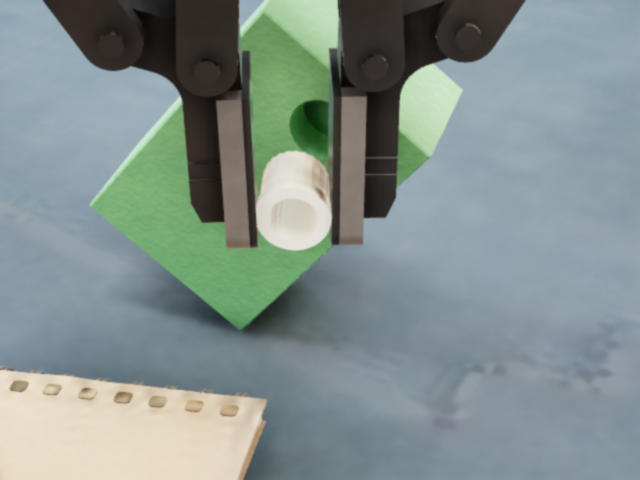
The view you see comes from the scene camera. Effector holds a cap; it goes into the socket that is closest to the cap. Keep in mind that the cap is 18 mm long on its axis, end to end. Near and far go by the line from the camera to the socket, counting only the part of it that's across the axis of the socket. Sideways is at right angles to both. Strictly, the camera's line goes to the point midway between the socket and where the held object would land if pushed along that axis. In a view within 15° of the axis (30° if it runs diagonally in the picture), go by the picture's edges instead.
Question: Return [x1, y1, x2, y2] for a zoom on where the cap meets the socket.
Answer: [200, 20, 410, 230]
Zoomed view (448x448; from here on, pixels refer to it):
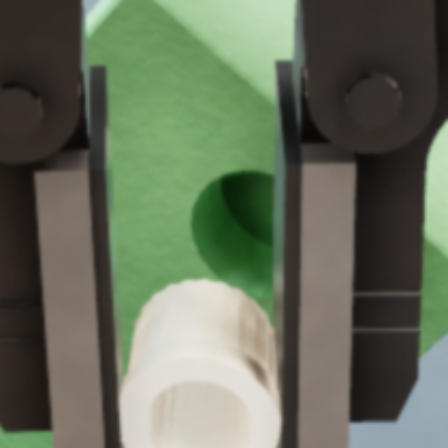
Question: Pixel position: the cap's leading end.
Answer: [204, 330]
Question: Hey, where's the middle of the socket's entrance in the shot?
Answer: [260, 235]
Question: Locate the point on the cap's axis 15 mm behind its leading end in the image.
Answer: [197, 409]
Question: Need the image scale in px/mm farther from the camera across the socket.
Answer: 7.5
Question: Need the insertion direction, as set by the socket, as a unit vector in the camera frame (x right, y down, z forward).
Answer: [0.29, -0.54, 0.79]
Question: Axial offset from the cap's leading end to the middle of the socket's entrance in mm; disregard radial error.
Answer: 28 mm
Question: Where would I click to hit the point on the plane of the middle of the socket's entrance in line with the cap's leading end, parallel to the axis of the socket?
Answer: [282, 201]
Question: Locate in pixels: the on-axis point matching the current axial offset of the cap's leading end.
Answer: [181, 365]
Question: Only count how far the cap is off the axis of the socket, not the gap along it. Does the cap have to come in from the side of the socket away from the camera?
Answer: No
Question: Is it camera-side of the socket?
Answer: Yes.
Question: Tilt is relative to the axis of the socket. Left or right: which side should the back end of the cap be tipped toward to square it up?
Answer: Left
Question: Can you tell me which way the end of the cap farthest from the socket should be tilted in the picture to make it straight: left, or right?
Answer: Left
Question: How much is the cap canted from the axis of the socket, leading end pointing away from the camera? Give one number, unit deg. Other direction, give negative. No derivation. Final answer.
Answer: +7
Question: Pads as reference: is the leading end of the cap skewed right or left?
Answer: right
